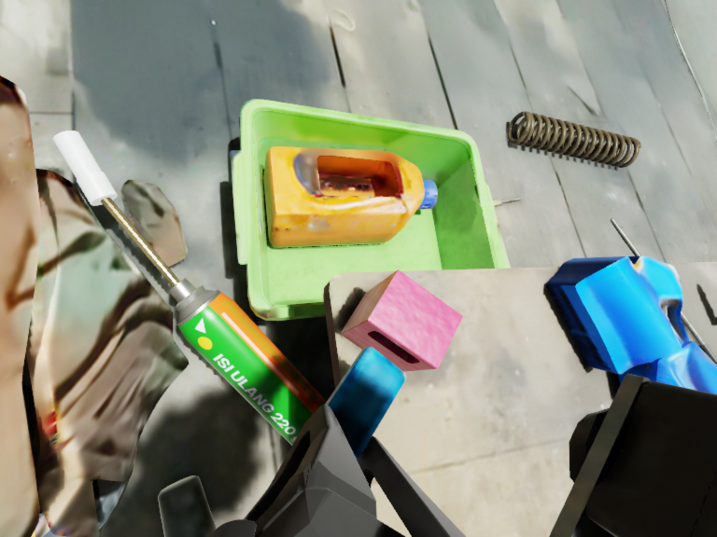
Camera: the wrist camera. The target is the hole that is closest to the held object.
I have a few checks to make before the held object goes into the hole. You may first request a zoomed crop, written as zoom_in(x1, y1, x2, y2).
zoom_in(280, 260, 470, 450)
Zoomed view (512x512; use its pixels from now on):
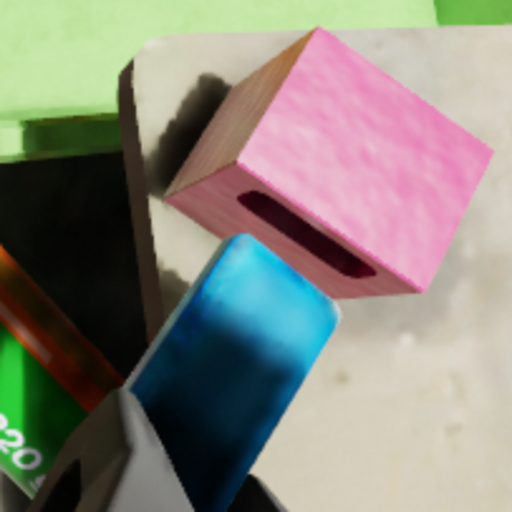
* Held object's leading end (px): (287, 269)
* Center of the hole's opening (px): (305, 235)
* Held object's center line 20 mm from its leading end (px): (227, 363)
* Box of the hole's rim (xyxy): [231, 187, 384, 279]
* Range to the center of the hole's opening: 21.0 cm
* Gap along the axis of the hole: 11.3 mm
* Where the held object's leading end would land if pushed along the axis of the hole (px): (316, 217)
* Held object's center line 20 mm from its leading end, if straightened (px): (233, 367)
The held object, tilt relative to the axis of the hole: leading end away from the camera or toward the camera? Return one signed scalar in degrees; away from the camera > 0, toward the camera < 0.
+1
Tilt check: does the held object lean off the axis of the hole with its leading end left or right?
Right
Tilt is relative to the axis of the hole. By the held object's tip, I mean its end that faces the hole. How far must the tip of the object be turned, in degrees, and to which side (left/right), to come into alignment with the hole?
4 degrees, left
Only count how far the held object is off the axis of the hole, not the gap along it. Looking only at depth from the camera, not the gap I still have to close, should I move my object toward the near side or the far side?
Toward the far side.
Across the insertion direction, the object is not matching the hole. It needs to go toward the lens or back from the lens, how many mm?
Back from the lens, 14.1 mm.
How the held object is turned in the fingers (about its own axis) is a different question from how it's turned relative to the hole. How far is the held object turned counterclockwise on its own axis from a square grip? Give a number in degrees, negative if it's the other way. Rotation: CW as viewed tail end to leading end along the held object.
+8
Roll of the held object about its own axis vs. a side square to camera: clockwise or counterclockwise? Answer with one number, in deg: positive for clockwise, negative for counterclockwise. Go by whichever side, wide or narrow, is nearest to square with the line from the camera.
+16
